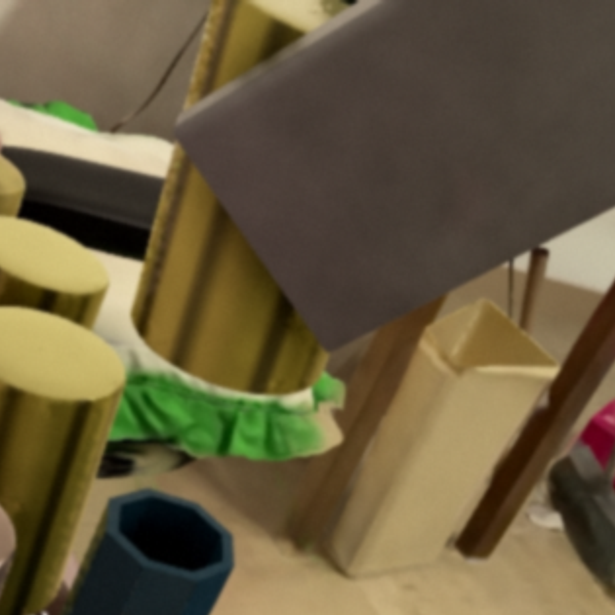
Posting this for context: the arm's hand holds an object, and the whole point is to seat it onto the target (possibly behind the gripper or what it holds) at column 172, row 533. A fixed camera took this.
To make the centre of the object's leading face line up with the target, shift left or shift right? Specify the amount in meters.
0.0031 m right
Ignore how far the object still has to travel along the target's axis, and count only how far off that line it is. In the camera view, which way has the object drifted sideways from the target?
To the left
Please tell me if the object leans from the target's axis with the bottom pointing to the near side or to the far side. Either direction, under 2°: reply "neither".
neither
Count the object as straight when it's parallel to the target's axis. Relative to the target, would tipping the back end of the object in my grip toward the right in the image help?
Yes
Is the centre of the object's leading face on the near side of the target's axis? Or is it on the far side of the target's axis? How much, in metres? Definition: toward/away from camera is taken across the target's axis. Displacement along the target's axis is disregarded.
0.0021 m to the far side
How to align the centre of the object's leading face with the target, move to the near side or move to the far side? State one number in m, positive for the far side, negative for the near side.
-0.0021
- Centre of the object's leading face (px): (228, 343)
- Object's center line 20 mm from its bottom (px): (282, 169)
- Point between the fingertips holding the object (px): (296, 166)
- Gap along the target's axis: 0.0244 m
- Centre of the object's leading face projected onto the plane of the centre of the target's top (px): (151, 513)
